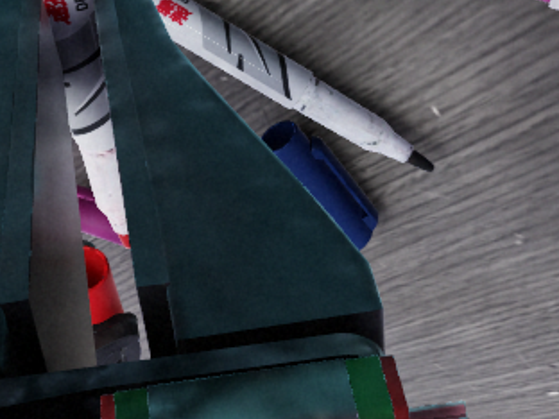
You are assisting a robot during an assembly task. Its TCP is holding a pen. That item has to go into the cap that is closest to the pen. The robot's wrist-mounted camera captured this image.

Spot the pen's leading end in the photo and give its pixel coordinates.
(129, 246)
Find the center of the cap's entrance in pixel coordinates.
(80, 269)
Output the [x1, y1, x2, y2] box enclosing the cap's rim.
[56, 248, 104, 290]
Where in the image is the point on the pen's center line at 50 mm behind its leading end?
(88, 73)
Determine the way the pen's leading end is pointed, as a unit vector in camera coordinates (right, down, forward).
[0.16, 0.59, 0.79]
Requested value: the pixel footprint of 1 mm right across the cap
5.4
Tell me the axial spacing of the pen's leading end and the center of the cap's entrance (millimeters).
1.3 mm
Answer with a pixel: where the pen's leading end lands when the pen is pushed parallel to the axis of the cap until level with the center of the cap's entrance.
(130, 249)
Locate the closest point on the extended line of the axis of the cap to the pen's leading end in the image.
(79, 265)
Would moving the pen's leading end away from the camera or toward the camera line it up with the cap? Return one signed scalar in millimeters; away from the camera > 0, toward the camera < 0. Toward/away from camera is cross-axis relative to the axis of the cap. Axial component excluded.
-1.2
